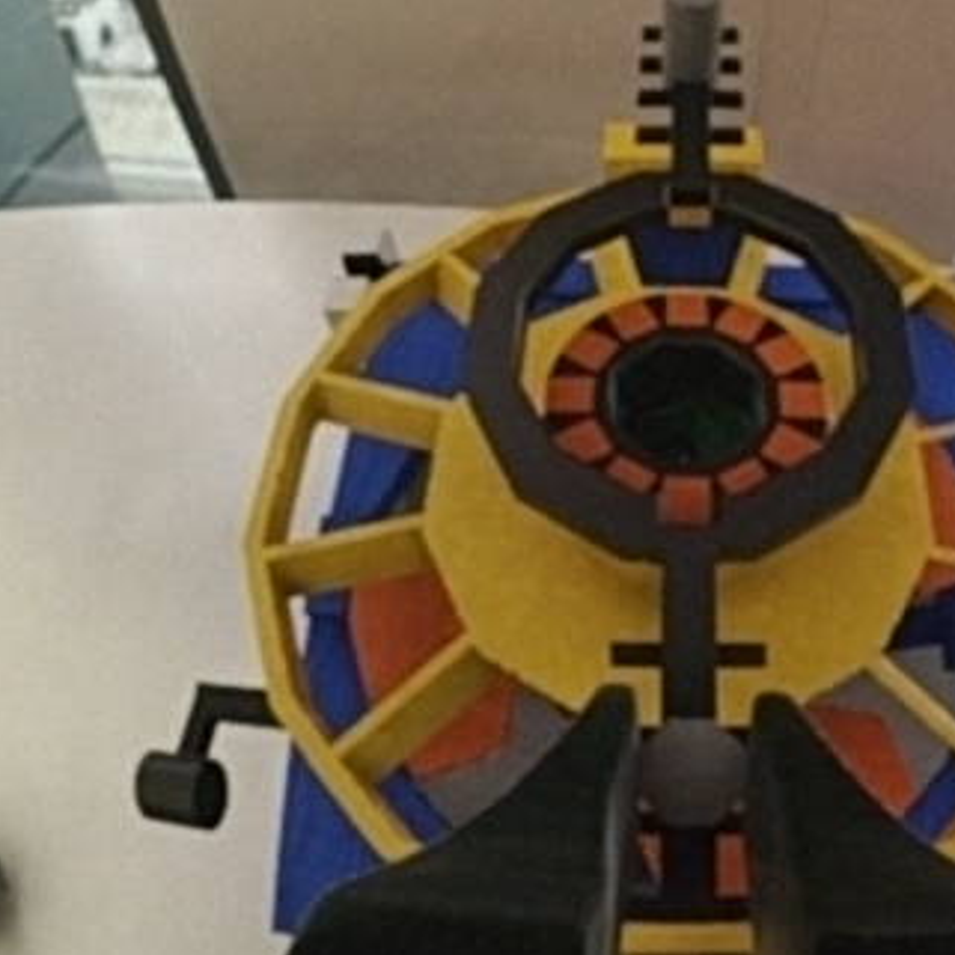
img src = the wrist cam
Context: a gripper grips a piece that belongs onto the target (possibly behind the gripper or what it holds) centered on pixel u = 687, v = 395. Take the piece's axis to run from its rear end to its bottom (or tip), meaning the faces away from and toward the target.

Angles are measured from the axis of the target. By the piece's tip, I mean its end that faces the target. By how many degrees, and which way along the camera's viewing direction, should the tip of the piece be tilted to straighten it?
7° toward the camera
